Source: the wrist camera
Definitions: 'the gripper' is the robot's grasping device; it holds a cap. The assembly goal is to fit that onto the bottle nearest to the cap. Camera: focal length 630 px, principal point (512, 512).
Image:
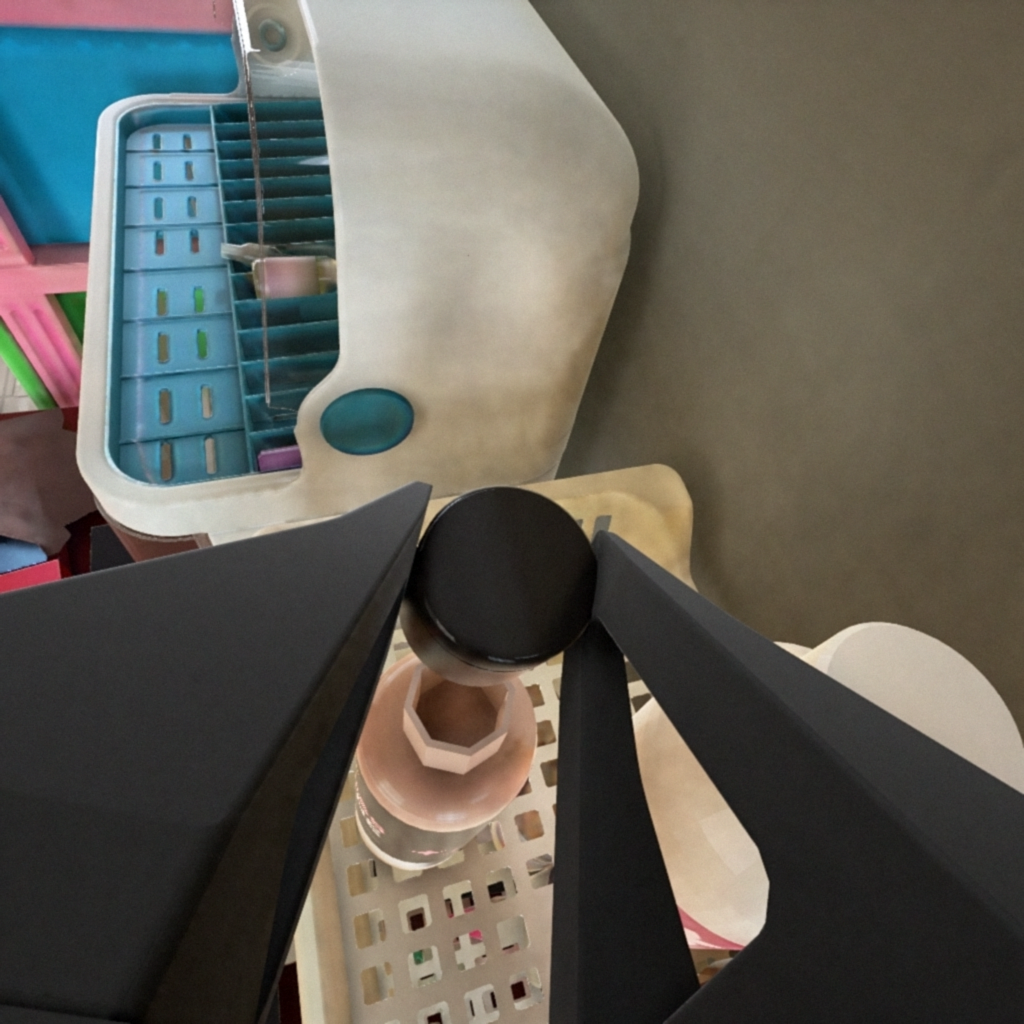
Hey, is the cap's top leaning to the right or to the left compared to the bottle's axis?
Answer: Right

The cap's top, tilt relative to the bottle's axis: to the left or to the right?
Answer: Right

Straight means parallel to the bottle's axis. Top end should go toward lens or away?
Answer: away

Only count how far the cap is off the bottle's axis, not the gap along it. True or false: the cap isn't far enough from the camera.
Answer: False
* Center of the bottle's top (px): (461, 698)
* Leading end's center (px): (479, 604)
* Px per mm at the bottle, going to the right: 5.2
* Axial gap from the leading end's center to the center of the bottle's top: 27 mm
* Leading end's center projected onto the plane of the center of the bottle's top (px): (465, 661)
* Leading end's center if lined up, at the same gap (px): (474, 646)
